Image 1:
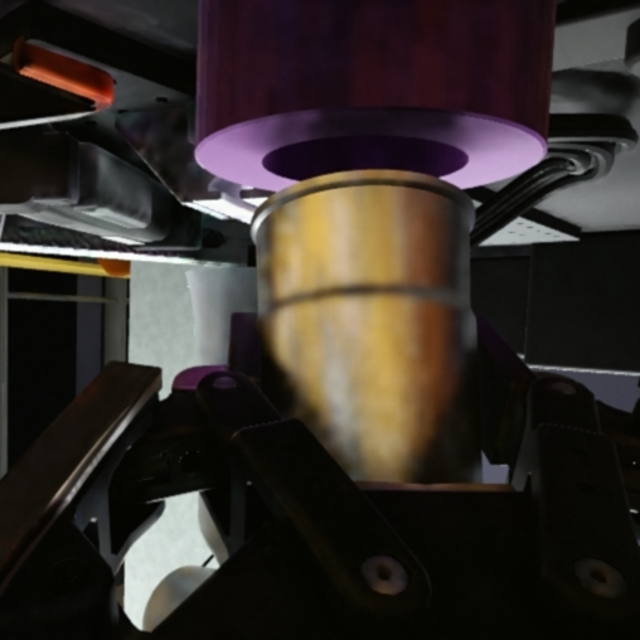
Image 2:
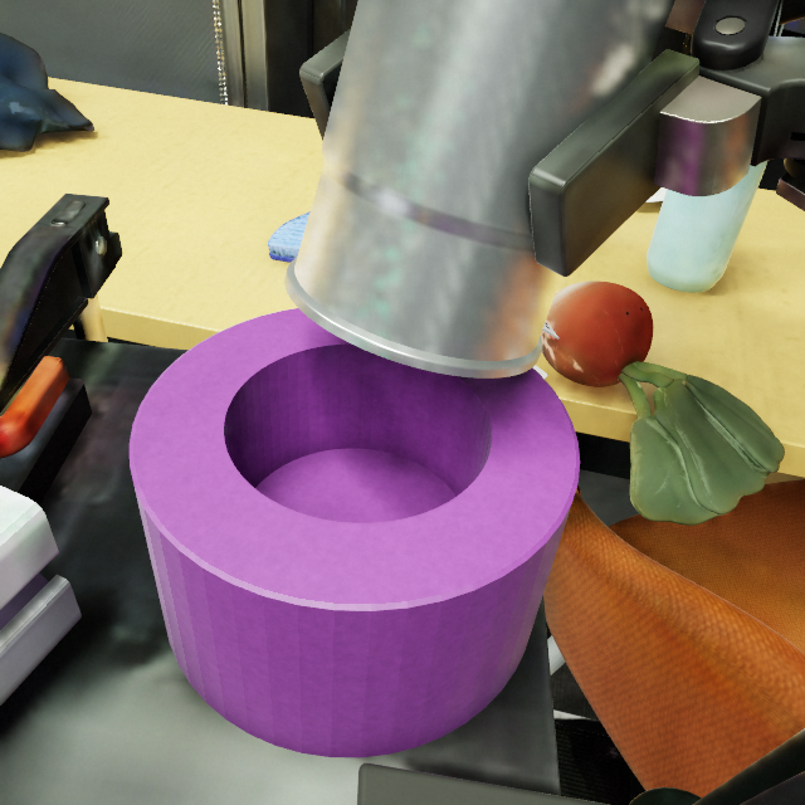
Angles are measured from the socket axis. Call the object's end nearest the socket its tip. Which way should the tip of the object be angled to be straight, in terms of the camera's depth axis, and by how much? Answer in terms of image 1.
Toward the camera, 16.2°
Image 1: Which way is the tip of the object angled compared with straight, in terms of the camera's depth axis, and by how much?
Away from the camera, 16.2°
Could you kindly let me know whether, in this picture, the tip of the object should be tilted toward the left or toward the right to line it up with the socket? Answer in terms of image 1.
The tip should be tilted toward the right.
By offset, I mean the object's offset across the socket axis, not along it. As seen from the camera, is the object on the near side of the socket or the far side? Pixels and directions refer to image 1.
near
